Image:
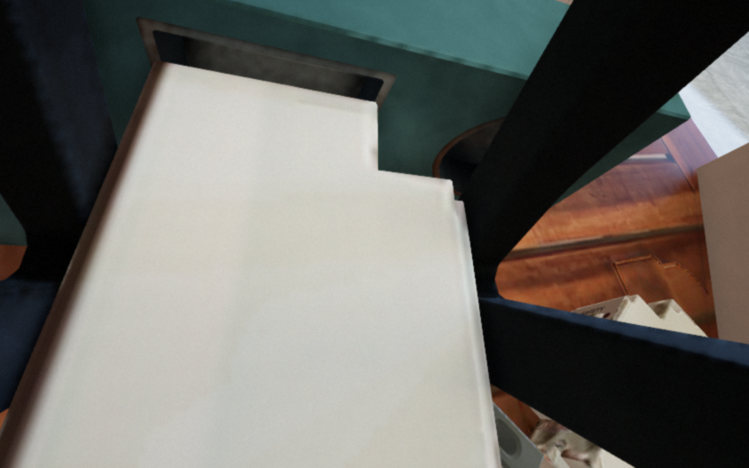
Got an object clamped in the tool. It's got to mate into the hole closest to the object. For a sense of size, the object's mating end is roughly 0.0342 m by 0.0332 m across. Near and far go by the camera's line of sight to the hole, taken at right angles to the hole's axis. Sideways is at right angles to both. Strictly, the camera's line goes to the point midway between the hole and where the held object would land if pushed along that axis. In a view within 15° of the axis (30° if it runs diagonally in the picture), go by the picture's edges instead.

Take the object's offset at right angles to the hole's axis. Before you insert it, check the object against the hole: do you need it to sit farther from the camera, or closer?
Closer
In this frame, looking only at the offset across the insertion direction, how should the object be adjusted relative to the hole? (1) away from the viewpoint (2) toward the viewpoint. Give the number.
2
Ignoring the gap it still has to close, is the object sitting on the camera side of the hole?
No
